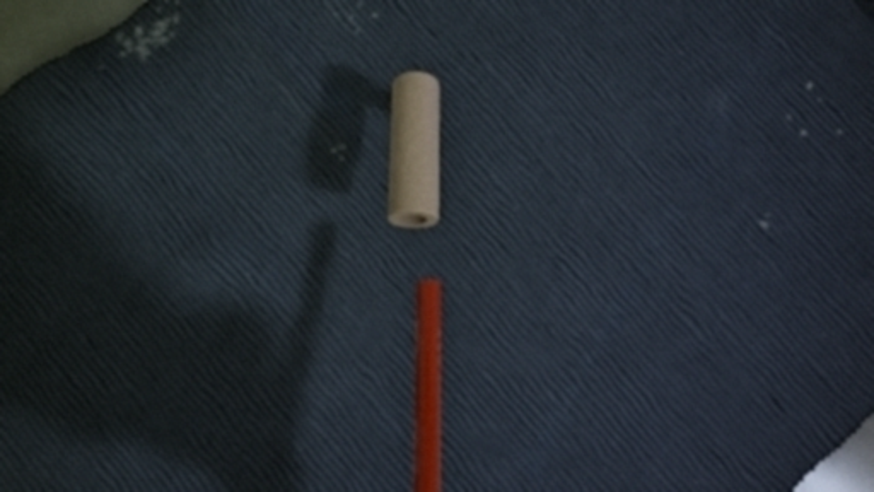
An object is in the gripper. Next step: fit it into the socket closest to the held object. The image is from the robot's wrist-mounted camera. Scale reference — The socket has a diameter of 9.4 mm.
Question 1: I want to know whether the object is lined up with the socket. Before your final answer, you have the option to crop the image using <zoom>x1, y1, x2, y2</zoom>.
<zoom>330, 160, 560, 390</zoom>
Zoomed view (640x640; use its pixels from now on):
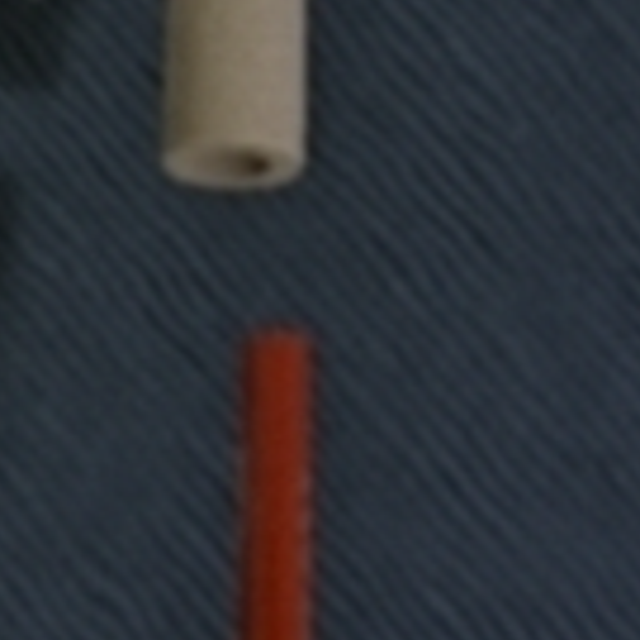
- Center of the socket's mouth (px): (233, 165)
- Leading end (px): (275, 339)
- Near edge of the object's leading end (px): (276, 333)
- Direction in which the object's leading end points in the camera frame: [0.00, -0.96, 0.27]
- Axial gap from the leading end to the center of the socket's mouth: 21 mm
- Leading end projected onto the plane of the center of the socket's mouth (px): (277, 164)
